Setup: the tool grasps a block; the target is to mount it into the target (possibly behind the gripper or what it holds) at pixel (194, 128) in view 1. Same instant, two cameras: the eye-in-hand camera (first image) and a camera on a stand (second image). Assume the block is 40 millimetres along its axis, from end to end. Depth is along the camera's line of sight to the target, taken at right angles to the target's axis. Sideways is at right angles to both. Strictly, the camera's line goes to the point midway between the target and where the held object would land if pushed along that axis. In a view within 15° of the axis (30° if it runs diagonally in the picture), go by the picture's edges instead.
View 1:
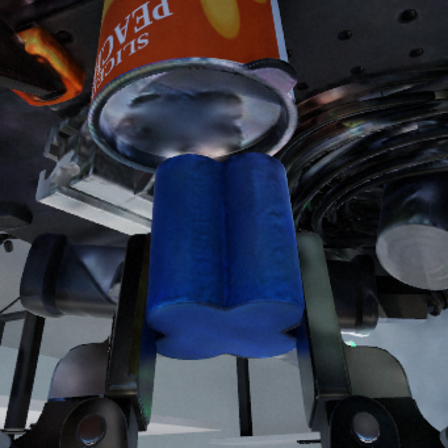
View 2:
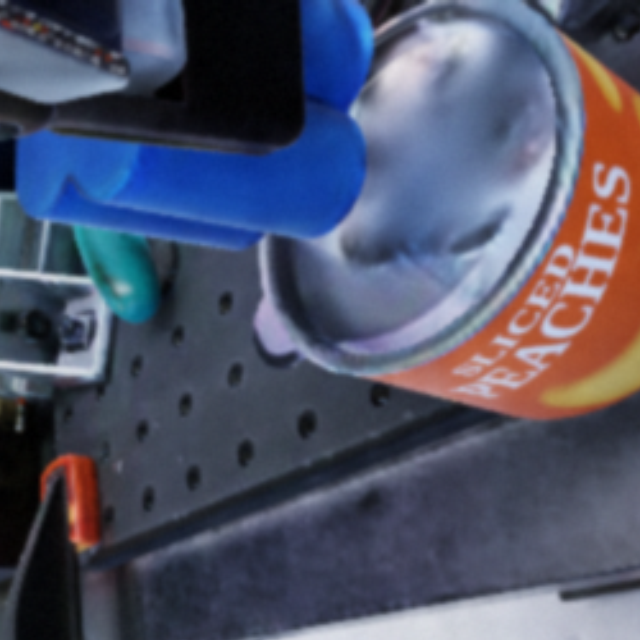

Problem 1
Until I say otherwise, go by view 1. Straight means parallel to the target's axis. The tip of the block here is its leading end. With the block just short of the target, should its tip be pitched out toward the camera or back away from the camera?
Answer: Out toward the camera
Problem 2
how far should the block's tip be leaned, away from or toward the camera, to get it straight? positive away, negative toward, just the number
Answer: -8°
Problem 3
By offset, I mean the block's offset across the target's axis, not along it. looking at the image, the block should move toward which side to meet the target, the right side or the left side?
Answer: the left side
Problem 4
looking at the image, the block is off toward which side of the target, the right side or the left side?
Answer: the right side
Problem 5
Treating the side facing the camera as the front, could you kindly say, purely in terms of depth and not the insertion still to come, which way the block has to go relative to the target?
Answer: Toward the front
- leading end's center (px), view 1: (220, 191)
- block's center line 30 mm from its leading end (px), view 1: (224, 292)
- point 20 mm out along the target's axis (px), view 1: (194, 187)
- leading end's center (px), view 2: (282, 132)
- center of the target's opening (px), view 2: (389, 188)
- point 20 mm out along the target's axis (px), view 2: (307, 150)
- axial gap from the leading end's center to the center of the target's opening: 19.1 mm
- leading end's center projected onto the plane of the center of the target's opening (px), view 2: (359, 169)
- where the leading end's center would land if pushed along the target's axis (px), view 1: (217, 136)
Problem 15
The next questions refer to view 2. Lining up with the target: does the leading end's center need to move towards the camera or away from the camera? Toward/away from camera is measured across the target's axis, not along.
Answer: towards
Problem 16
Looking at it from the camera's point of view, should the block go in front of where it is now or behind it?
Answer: front
